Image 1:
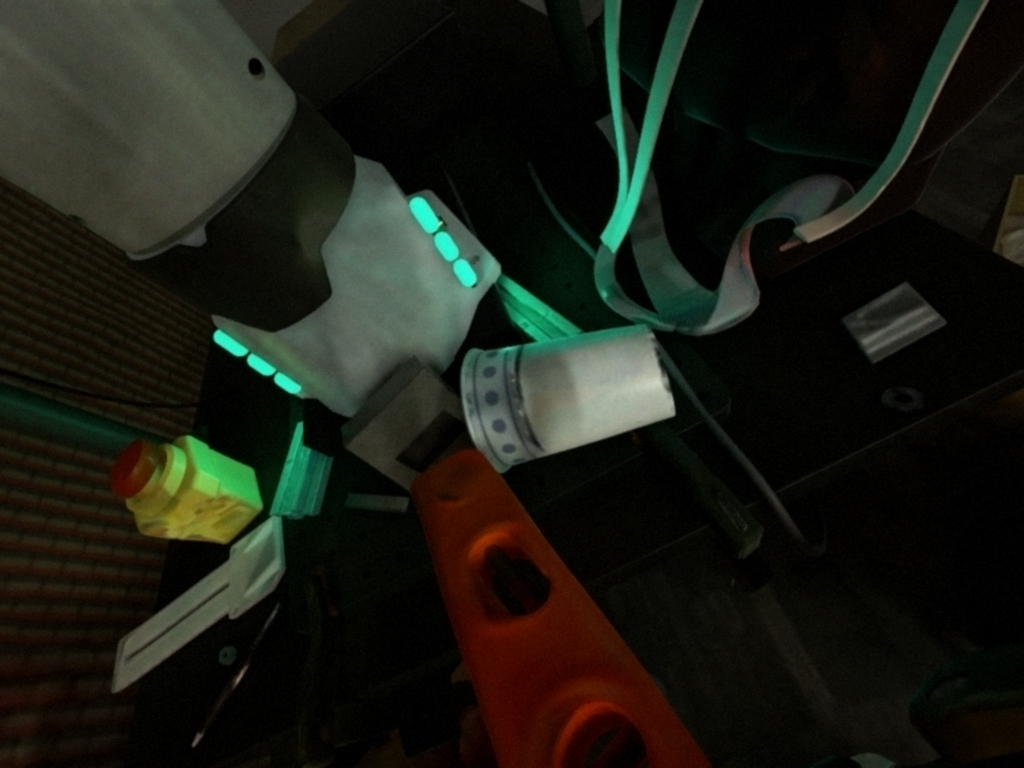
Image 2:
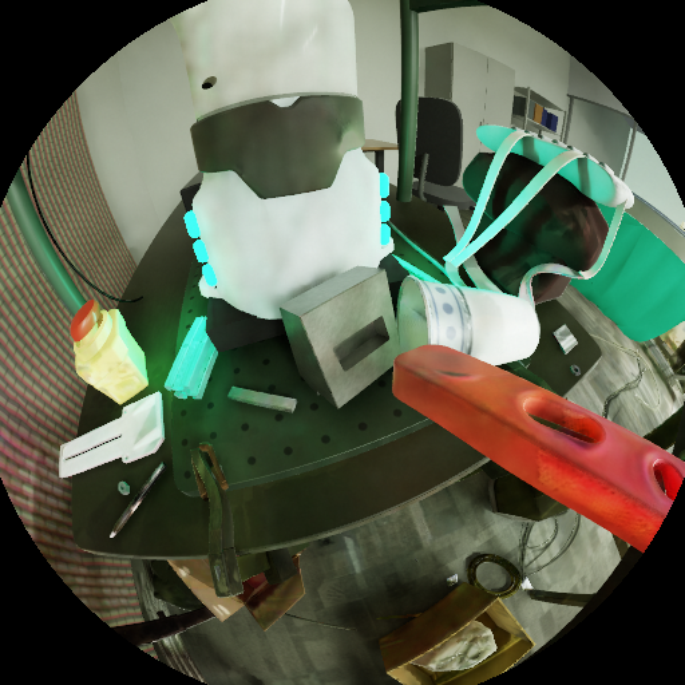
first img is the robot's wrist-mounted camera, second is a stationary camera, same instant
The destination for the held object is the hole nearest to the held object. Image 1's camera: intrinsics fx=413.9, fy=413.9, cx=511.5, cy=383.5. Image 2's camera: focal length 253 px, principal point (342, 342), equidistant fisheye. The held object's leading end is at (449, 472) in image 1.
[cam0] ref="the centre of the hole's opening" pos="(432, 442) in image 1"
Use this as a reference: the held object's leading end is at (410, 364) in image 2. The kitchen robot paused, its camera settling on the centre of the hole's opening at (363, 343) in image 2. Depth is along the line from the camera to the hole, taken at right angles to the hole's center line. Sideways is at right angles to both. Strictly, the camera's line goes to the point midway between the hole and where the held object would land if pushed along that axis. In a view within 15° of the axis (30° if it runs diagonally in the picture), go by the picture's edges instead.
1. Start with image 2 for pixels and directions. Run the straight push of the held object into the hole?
No. Twist the held object 19 deg anticlockwise, as seen from its rear end. Shift the held object 1 mm toward the bottom of the picture. Then push it straight in.
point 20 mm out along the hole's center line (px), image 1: (441, 459)
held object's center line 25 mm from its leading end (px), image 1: (464, 501)
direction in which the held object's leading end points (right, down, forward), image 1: [-0.40, -0.34, 0.85]
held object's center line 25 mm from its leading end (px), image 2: (451, 385)
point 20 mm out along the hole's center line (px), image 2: (388, 355)
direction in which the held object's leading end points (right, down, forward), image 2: [-0.58, -0.33, 0.75]
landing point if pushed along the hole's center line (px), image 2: (364, 342)
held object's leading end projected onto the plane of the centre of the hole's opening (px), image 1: (432, 441)
